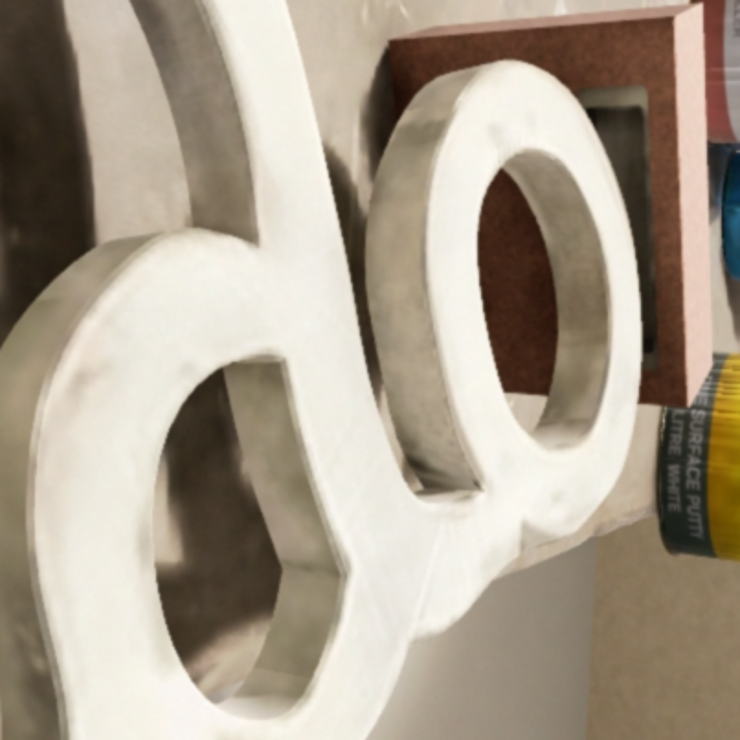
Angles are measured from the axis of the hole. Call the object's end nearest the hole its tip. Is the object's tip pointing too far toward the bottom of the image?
No
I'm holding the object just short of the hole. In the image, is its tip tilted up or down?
Up
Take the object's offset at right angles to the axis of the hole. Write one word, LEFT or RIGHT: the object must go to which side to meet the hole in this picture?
RIGHT
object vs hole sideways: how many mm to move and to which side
3.1 mm, right
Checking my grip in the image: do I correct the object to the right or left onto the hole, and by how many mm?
Right, 3.1 mm
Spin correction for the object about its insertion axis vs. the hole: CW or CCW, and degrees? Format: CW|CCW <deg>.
CW 10
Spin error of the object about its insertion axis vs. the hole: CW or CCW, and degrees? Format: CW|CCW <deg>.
CCW 10
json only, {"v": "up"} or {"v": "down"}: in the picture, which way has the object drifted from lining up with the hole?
{"v": "up"}
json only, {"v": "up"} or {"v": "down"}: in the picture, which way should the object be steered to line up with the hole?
{"v": "down"}
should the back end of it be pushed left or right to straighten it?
right
